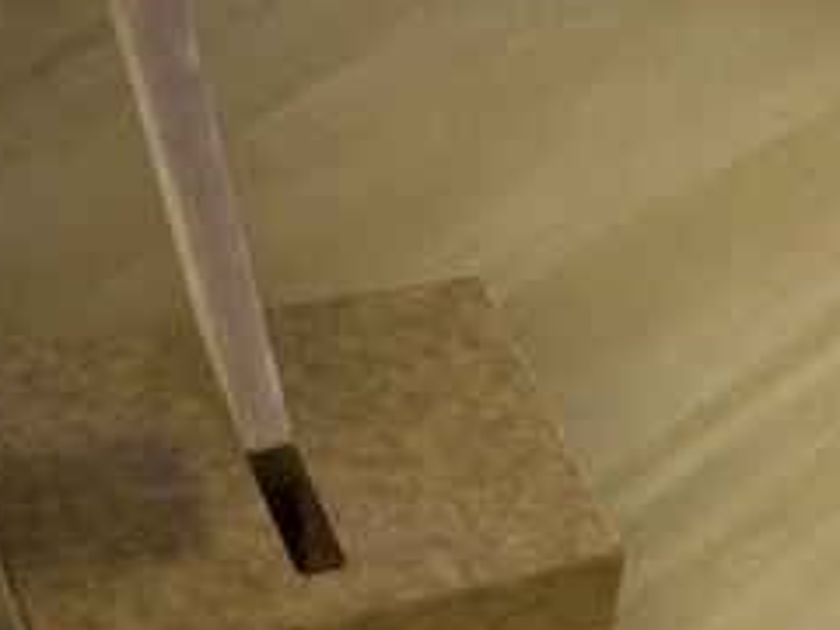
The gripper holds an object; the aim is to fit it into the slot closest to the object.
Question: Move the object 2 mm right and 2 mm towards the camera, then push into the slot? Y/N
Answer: No. Tilt the object's rear end 5° right, pivoting on its leading end. Then make that move, and push it straight in.
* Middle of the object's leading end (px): (250, 402)
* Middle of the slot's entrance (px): (296, 508)
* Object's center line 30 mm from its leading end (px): (158, 50)
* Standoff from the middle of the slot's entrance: 9 mm
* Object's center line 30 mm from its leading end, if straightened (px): (207, 45)
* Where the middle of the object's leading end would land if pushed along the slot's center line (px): (260, 484)
